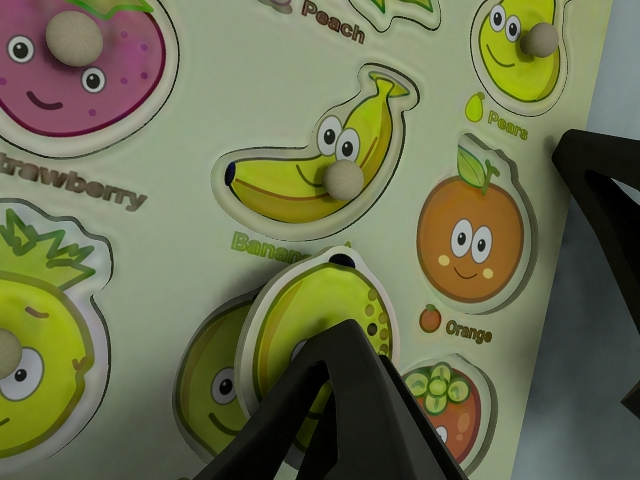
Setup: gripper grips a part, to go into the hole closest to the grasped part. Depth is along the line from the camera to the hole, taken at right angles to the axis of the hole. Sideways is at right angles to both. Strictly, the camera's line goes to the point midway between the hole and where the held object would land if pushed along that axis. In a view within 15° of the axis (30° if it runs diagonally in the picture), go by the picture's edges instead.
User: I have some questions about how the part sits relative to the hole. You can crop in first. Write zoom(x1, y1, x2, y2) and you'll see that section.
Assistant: zoom(80, 90, 470, 480)
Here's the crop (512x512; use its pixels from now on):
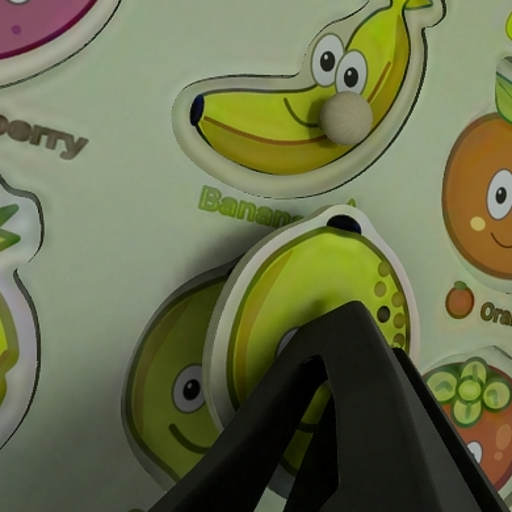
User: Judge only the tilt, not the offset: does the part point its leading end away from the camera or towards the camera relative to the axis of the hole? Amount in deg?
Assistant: towards, 1.0°
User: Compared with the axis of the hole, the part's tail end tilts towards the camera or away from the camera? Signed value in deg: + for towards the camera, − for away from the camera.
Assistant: -1.0
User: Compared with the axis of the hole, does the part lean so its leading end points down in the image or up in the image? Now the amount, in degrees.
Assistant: down, 5.6°
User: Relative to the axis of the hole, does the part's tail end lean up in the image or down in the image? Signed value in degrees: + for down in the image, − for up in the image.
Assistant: -5.6
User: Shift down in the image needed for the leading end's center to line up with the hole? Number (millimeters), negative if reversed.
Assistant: 14
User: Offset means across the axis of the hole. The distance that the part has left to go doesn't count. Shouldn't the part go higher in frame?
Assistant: No
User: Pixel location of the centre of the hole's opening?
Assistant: [234, 382]
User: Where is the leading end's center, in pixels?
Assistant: [314, 349]
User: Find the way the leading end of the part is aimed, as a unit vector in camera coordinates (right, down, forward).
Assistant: [-0.55, 0.02, 0.84]
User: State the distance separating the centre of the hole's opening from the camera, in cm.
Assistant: 17.5 cm
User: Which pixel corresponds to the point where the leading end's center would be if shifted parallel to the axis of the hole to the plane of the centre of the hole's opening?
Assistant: [267, 327]
